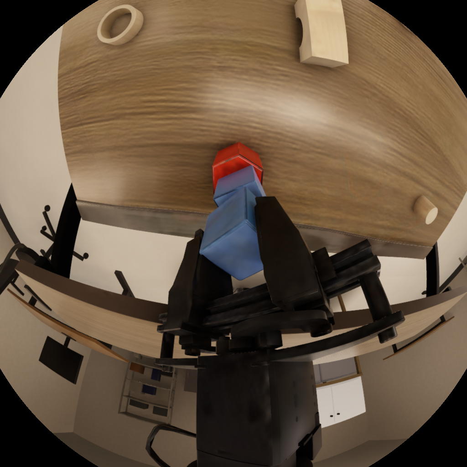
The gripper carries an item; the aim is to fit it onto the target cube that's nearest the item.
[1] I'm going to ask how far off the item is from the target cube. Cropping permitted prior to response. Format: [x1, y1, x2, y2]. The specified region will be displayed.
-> [180, 150, 300, 270]
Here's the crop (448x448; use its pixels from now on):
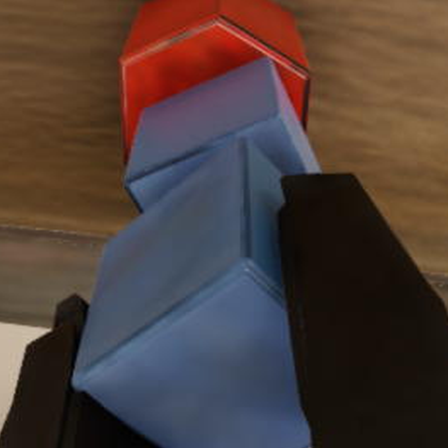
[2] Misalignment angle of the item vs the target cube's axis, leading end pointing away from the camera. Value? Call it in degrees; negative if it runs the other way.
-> -1
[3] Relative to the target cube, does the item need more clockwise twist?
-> Yes.
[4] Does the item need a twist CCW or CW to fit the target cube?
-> It needs a 17° twist CW.
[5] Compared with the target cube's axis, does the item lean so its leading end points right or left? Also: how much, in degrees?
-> 1 deg right
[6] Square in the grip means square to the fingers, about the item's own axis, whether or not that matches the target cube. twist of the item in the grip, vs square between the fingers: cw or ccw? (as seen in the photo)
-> ccw
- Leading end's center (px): (233, 255)
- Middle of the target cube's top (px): (236, 221)
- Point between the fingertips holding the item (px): (222, 295)
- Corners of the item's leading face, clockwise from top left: (99, 247), (243, 133), (366, 264), (225, 352)
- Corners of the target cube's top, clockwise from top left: (117, 181), (281, 113), (346, 260), (199, 312)
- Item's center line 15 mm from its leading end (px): (233, 319)
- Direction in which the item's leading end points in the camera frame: [0.04, -0.65, 0.76]
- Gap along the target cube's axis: 9.4 mm
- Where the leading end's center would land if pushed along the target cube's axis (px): (233, 222)
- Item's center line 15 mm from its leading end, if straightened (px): (234, 318)
